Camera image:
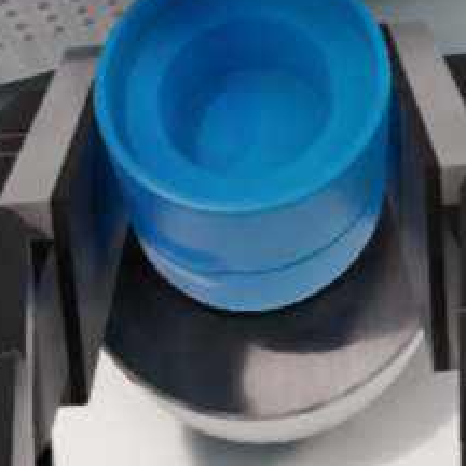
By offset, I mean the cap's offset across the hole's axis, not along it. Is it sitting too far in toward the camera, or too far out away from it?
Too far in toward the camera

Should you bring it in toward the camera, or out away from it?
Out away from it

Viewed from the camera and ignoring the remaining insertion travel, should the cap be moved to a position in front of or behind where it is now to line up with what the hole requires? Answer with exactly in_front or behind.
behind

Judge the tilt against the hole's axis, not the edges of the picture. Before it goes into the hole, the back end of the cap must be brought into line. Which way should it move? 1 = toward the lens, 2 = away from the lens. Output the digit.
1

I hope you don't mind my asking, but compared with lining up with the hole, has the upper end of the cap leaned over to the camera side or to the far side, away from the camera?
Far side

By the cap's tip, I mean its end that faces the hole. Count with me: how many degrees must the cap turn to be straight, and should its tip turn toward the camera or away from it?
13 degrees, away from the camera.
